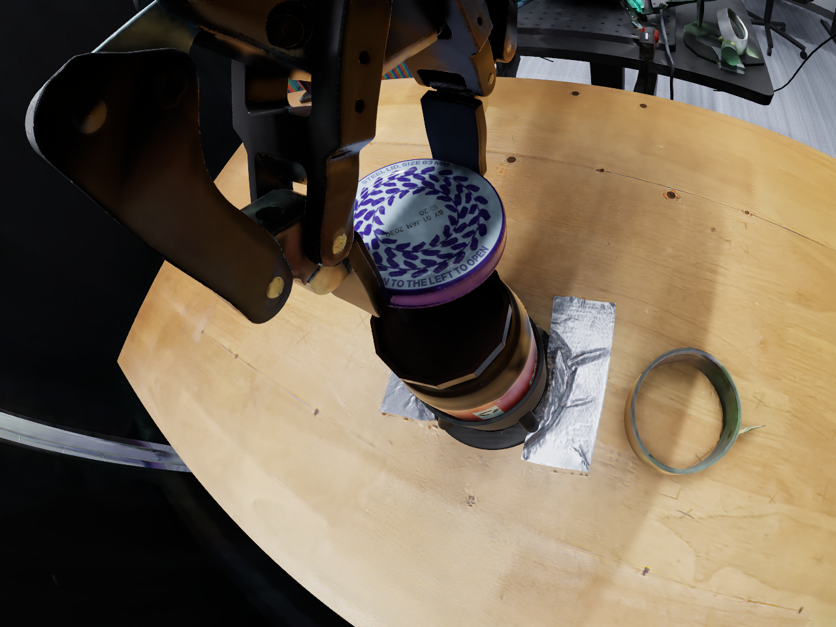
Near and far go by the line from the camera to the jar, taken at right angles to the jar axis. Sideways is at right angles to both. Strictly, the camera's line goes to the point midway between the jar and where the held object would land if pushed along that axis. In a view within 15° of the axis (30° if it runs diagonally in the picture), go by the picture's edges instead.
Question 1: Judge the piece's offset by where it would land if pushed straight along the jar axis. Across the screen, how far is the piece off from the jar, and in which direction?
13 mm to the right
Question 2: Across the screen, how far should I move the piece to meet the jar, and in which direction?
13 mm to the left
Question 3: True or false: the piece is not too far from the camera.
False
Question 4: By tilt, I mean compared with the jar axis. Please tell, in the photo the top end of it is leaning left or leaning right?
right
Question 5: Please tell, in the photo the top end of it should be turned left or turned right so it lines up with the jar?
left
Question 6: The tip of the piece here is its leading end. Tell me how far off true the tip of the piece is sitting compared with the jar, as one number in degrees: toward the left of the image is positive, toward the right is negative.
13.2°
